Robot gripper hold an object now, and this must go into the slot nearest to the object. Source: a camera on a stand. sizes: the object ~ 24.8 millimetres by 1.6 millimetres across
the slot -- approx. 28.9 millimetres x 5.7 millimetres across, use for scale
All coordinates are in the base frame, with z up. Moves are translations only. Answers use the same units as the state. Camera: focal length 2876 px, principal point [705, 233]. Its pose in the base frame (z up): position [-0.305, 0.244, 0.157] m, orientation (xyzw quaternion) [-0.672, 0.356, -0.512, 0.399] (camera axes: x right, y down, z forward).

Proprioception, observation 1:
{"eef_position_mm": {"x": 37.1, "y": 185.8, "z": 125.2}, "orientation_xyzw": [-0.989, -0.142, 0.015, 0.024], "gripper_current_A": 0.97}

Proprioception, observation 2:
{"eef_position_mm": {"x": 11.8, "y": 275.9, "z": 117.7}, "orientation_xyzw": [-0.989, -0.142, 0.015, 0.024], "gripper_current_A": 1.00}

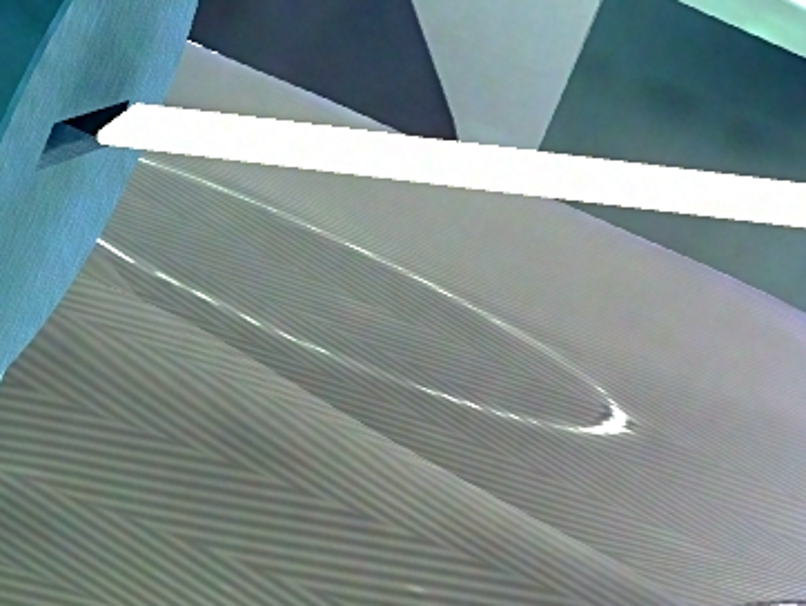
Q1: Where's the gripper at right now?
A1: {"x": 11.8, "y": 275.9, "z": 117.7}
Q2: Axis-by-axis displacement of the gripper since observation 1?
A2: {"x": -25.3, "y": 90.1, "z": -7.5}
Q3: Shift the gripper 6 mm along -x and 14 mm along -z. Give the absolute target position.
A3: {"x": 5.8, "y": 275.9, "z": 103.7}
